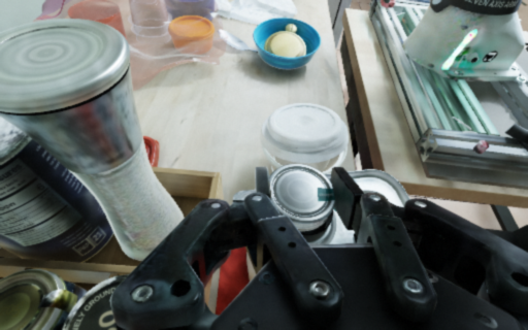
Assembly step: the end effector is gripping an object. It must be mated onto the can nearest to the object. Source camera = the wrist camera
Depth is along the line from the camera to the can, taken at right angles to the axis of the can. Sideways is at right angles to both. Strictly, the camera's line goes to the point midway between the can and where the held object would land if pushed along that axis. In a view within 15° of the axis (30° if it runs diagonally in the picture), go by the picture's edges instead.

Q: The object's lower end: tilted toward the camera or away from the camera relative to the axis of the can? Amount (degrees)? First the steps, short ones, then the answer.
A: Lower end at (296, 201)
10 mm back along its center line: (300, 192)
If it were straight, that would be at (299, 193)
The difference has a component of 0.6 px away from the camera
At about 1.36 px/mm, that's 0.6 / 1.36 = 0.4 mm
Its rear end leans asin(0.4 / 10) = 2° that way, so its lower end points toward the camera
Answer: Toward, 2°

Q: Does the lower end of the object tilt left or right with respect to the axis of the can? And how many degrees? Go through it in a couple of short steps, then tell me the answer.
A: Lower end at (296, 201)
10 mm back along its center line: (300, 192)
If it were straight, that would be at (299, 193)
The difference has a component of 0.0 px right
At about 1.65 px/mm, that's 0.0 / 1.65 = 0.0 mm
Its rear end leans asin(0.0 / 10) = 0° that way
Answer: 0°

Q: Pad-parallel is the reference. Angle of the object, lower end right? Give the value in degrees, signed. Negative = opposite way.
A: -3

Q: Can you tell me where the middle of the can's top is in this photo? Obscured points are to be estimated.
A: (304, 207)

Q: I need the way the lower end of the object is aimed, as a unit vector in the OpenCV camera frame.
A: [-0.10, 0.63, 0.77]

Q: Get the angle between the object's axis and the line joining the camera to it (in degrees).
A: 34°

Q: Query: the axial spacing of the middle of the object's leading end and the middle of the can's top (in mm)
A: 3.0 mm
